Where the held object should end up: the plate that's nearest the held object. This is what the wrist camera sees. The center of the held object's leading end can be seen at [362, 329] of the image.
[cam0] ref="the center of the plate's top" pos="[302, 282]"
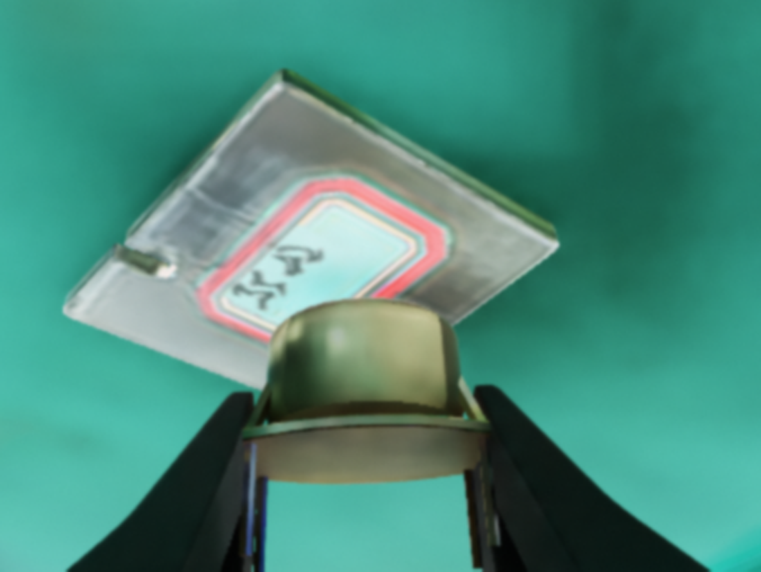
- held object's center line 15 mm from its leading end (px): [365, 438]
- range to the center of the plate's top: 12.3 cm
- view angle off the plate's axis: 51°
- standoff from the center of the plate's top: 9.0 mm
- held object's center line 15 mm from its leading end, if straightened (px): [363, 427]
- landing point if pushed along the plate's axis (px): [362, 279]
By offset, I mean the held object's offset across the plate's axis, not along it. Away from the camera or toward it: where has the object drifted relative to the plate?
Toward it
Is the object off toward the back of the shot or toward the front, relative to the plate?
Toward the front
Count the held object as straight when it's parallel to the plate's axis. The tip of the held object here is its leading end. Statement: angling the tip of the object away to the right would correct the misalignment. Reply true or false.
true
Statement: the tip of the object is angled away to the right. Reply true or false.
false
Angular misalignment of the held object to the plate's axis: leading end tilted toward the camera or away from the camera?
toward
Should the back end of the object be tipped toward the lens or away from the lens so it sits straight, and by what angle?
Toward the lens, 13°
